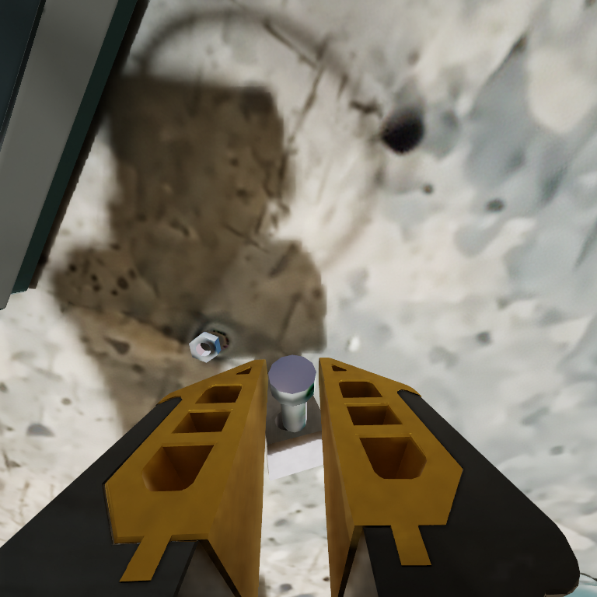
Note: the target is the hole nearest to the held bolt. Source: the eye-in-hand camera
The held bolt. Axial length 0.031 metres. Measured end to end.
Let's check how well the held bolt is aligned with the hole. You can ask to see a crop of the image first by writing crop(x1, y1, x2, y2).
crop(200, 330, 390, 520)
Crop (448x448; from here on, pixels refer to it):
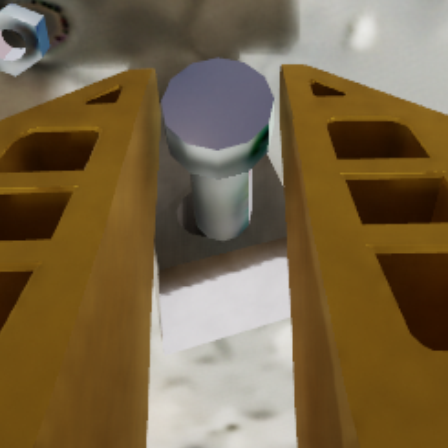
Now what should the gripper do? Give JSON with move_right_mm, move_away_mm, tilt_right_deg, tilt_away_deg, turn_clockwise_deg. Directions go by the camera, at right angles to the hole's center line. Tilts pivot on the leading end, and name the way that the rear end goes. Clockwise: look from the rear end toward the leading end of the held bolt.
{"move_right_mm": -2.9, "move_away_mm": 5.6, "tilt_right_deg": 1, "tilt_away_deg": 16, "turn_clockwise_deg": 0}
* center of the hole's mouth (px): (207, 210)
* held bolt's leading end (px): (222, 211)
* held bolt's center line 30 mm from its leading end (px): (218, 104)
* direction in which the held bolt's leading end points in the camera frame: [0.02, 0.85, 0.52]
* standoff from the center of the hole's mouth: 5.0 mm
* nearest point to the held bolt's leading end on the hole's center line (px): (207, 189)
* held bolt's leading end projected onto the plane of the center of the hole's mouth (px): (223, 232)
